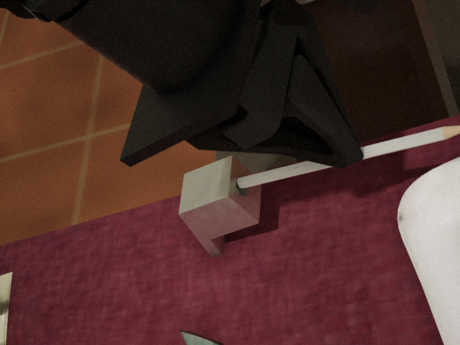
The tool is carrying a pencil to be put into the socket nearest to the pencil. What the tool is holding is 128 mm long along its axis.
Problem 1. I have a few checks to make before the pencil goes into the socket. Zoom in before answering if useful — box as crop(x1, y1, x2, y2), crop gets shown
crop(200, 130, 300, 230)
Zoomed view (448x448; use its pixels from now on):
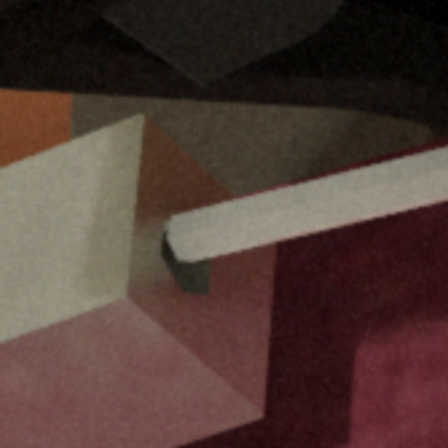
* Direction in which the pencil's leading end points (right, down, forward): [-0.79, 0.20, 0.57]
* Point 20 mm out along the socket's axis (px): [327, 205]
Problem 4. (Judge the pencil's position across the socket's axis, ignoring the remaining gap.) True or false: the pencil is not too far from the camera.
True
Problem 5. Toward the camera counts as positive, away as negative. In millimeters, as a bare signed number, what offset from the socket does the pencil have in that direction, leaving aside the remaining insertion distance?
2.3
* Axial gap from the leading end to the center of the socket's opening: 1.7 mm
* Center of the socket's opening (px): [186, 257]
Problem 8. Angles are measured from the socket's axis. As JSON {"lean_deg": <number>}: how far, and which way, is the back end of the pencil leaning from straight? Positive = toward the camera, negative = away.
{"lean_deg": 4.0}
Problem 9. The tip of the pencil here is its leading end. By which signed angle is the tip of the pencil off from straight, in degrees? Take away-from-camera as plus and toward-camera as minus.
+4.0°
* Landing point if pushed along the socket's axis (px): [170, 243]
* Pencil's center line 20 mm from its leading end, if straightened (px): [323, 186]
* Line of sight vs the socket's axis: 59.4°
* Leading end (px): [182, 238]
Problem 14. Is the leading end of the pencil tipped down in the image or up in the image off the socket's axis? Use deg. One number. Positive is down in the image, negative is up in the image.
-5.3
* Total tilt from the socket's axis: 6.7°
